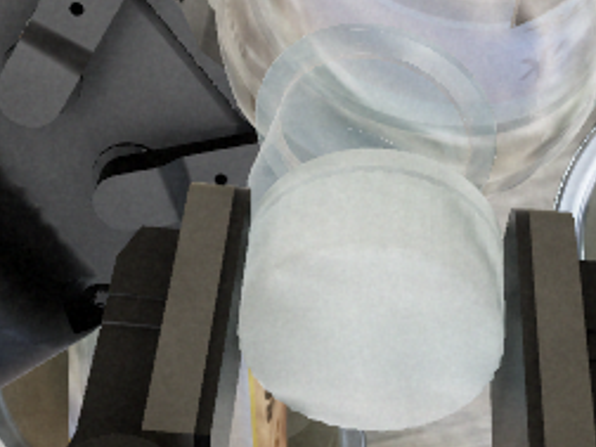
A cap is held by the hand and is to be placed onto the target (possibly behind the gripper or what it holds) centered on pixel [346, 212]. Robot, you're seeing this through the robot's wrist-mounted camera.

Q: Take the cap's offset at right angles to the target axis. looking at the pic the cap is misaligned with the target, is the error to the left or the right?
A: to the right
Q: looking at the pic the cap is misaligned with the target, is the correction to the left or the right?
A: to the left
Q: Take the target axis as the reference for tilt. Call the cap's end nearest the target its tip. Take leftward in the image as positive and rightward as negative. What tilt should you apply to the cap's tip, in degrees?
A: -9.0°
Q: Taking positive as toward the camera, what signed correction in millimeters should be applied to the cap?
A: +1.2 mm
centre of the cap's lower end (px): (374, 250)
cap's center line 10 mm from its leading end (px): (370, 308)
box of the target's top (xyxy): [246, 126, 449, 290]
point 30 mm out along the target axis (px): (285, 388)
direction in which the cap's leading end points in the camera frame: [0.06, -0.70, 0.71]
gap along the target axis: 3.5 mm
